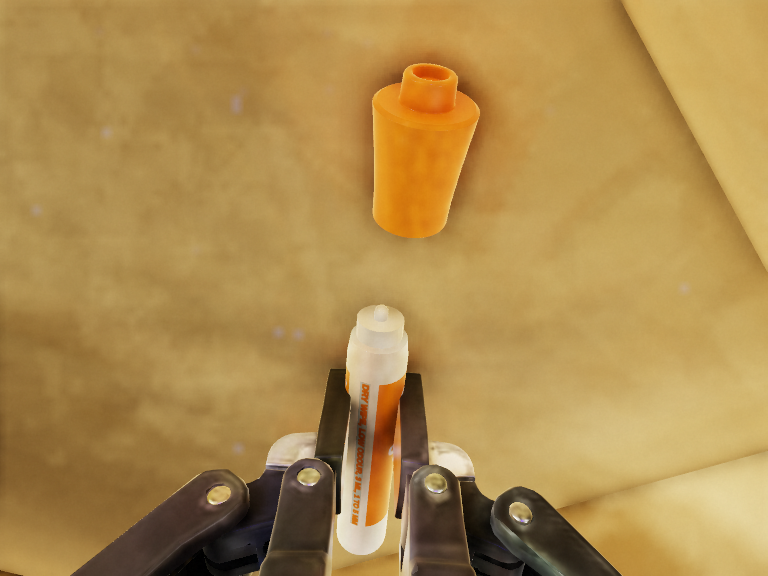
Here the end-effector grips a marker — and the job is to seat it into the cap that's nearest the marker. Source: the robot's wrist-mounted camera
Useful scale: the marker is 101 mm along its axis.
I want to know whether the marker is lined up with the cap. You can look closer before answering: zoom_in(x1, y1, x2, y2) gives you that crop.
zoom_in(190, 110, 530, 450)
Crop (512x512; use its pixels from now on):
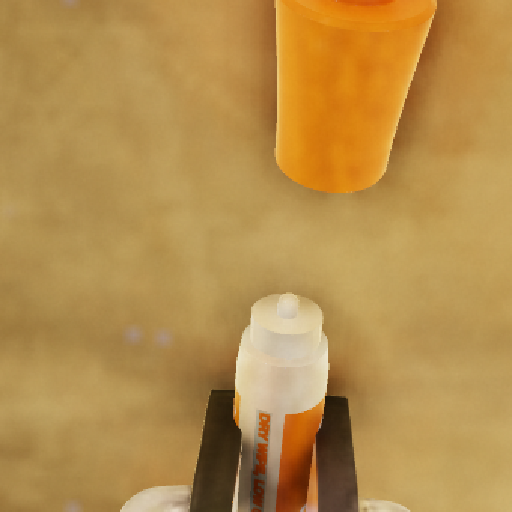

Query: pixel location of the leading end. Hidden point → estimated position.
[289, 294]

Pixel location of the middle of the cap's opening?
[330, 157]

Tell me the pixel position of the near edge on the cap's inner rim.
[327, 188]

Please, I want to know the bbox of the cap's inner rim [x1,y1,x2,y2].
[280, 129, 381, 189]

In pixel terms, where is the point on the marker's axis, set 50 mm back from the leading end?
[270, 492]

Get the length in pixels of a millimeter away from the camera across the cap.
4.3

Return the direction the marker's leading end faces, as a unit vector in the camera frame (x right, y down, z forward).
[0.08, -0.85, -0.52]

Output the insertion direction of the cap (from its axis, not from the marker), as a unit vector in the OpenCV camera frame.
[0.09, -0.71, -0.70]

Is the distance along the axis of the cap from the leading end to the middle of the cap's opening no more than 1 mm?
No

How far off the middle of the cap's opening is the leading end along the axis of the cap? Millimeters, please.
32.9 mm

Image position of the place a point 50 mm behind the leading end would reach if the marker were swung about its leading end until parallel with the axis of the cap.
[270, 448]

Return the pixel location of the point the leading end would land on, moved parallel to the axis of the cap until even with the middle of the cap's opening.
[308, 136]

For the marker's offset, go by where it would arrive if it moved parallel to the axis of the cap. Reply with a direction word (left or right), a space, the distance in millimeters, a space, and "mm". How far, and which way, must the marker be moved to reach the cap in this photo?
right 3.5 mm

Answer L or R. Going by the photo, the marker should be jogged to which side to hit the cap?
R

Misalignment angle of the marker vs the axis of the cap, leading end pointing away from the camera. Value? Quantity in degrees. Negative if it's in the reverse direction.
13

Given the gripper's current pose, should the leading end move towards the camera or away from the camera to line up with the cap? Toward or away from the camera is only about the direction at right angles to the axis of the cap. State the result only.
Towards

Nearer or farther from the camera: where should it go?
nearer
